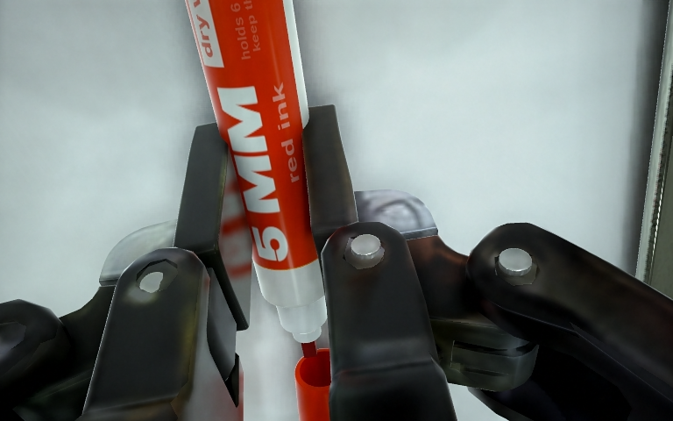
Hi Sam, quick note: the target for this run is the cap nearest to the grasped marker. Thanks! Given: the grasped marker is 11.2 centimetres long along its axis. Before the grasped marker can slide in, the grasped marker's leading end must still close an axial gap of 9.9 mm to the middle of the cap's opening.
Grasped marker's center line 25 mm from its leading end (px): (294,270)
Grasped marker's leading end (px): (310,352)
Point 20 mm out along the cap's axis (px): (311,309)
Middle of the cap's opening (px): (322,368)
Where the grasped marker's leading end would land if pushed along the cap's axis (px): (316,380)
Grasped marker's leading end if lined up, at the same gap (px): (317,340)
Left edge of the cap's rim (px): (299,373)
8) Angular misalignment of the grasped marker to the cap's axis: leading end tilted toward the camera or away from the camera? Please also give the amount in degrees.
Toward, 1 degree
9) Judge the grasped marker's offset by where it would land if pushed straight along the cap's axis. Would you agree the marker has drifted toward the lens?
Yes
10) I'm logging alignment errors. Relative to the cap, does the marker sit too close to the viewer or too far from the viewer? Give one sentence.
It sits too close to the viewer.
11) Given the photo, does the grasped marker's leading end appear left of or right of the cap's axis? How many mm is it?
Left, 2 mm
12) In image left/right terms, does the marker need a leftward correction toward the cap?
No
